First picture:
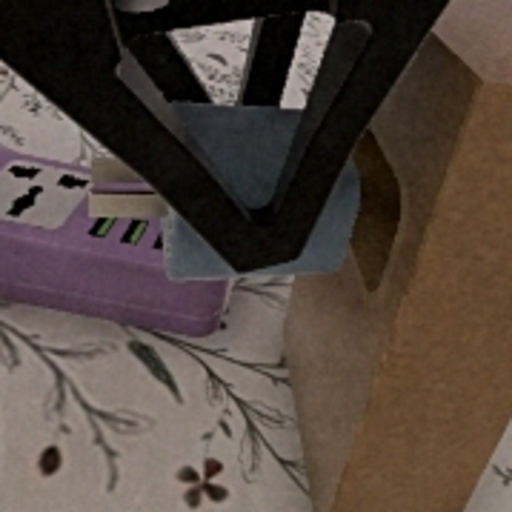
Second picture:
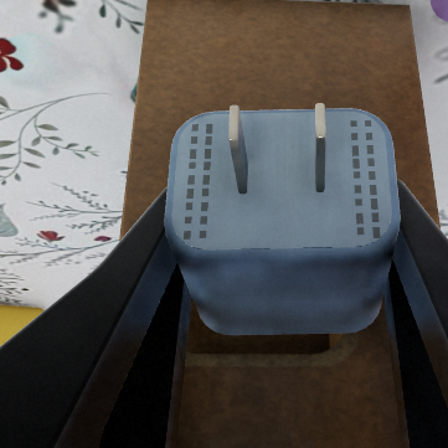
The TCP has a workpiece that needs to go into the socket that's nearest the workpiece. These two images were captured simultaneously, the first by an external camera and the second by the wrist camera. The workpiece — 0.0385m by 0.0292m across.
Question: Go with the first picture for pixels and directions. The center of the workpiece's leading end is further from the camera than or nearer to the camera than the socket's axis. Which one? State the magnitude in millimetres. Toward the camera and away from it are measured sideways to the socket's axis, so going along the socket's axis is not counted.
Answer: Further, 6.3 mm
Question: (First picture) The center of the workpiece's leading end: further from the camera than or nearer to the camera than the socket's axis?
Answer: Further
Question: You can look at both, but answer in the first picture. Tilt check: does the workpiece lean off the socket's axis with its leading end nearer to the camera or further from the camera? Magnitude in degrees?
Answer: Further, 4.7 deg
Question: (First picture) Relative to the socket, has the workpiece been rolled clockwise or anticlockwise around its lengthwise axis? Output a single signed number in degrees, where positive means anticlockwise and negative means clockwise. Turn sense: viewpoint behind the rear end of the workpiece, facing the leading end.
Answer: -0.5
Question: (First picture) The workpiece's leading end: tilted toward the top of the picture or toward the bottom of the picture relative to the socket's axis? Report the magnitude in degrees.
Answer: Up, 3.1 deg
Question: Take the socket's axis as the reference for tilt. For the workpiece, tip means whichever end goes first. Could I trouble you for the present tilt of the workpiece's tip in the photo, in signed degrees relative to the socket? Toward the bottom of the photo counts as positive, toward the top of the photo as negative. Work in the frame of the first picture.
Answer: -3.1°
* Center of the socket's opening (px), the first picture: (366,202)
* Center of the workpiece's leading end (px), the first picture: (329,187)
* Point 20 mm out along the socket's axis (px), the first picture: (285,197)
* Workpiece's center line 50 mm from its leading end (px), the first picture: (114,186)
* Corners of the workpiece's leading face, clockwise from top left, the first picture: (319,100), (369,182), (340,285), (299,190)
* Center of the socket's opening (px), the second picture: (255,288)
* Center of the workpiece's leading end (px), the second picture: (289,271)
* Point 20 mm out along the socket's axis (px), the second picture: (258,249)
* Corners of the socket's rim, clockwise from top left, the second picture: (171,227), (339,230), (346,354), (161,353)
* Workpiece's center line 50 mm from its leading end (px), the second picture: (278,139)
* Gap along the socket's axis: 7.7 mm
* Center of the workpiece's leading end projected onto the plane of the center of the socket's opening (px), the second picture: (286,285)
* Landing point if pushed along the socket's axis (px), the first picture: (358,189)
